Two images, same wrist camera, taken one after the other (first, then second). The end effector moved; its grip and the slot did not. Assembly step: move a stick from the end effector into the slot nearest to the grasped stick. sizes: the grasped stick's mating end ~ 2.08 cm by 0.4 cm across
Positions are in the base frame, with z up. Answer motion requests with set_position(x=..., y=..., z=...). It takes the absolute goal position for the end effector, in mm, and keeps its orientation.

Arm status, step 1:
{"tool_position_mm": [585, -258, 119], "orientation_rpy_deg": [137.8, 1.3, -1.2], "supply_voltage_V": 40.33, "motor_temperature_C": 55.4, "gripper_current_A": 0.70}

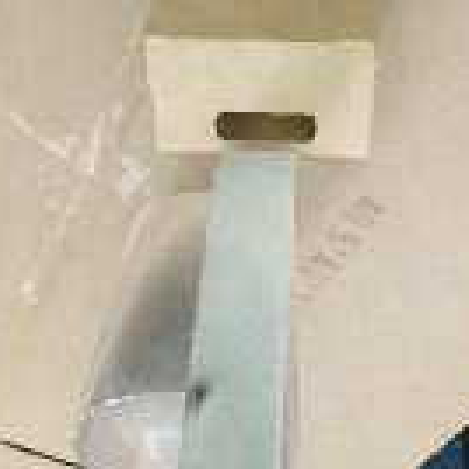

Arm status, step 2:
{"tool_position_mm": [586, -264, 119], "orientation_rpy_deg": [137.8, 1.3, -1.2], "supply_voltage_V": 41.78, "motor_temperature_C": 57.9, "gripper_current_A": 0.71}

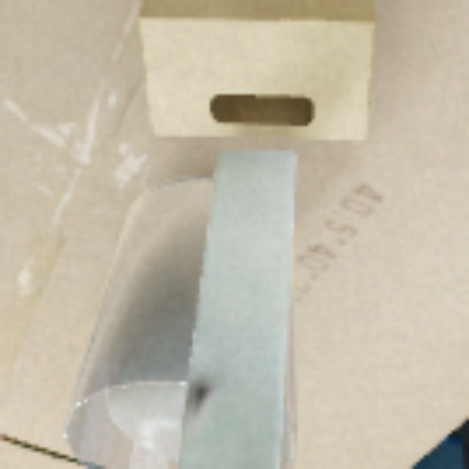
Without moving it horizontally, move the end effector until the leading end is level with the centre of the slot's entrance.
set_position(x=586, y=-264, z=117)

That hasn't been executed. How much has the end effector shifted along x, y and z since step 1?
[1, -6, 0]

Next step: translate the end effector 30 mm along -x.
set_position(x=556, y=-264, z=119)
